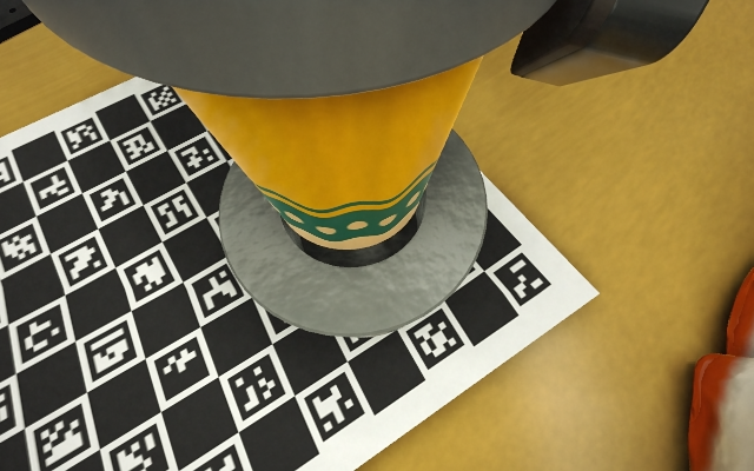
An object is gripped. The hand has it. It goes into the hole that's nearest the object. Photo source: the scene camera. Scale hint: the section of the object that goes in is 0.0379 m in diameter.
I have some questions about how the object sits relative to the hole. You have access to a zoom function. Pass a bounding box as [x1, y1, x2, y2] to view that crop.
[110, 0, 570, 460]
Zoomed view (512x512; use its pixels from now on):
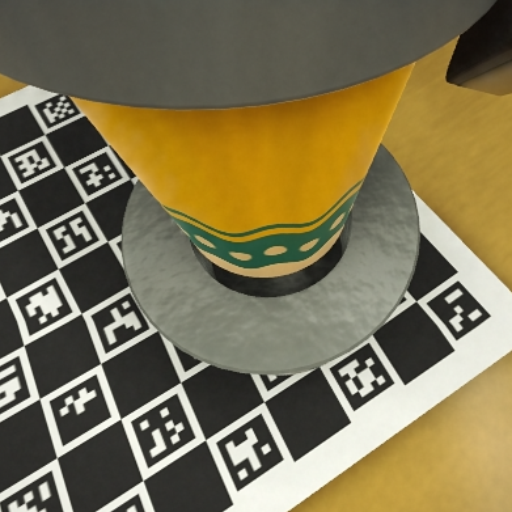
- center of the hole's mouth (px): (270, 217)
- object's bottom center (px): (266, 203)
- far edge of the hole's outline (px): (256, 150)
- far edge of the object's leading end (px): (253, 141)
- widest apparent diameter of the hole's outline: 164 px
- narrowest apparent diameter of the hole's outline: 147 px
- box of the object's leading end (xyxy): [185, 139, 346, 279]
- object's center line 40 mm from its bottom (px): (238, 4)
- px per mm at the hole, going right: 4.2
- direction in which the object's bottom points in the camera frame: [-0.01, 0.38, 0.93]

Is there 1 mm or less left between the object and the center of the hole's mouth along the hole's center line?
no
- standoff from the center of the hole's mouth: 6 mm
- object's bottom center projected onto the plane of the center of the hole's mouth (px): (268, 215)
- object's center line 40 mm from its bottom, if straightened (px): (228, 18)

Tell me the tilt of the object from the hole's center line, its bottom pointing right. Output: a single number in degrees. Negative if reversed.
-2.0

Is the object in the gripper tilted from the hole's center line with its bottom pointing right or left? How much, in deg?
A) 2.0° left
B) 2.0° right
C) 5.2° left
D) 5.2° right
A

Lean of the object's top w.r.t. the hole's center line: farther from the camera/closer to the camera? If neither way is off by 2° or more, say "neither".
farther

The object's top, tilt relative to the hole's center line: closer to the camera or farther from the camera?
farther
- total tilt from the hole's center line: 3.4°
